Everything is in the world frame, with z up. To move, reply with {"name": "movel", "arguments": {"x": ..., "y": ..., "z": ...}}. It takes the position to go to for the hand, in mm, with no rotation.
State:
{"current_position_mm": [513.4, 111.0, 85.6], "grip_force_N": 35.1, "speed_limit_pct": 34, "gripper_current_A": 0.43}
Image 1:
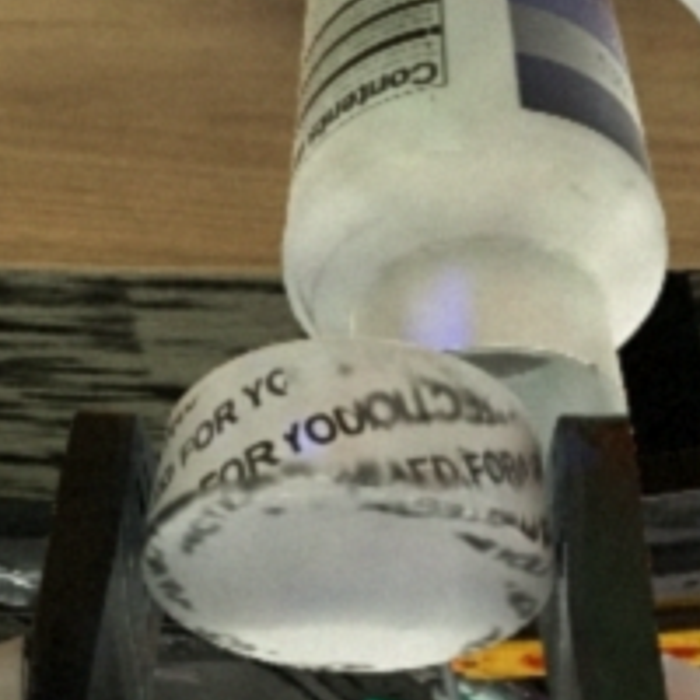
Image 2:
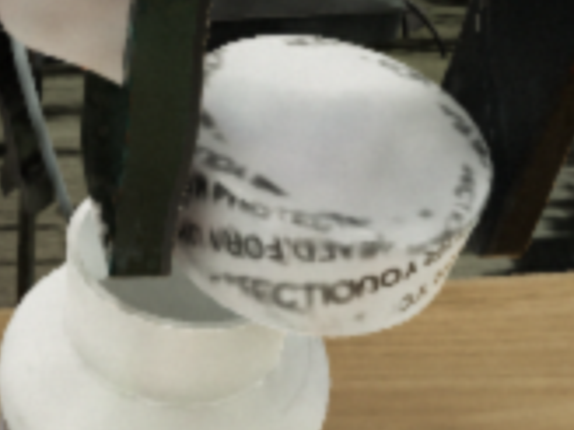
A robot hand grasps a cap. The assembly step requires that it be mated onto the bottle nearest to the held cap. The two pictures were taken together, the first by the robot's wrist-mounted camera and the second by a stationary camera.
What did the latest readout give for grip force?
35.1 N
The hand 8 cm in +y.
{"name": "movel", "arguments": {"x": 513.4, "y": 191.0, "z": 85.6}}
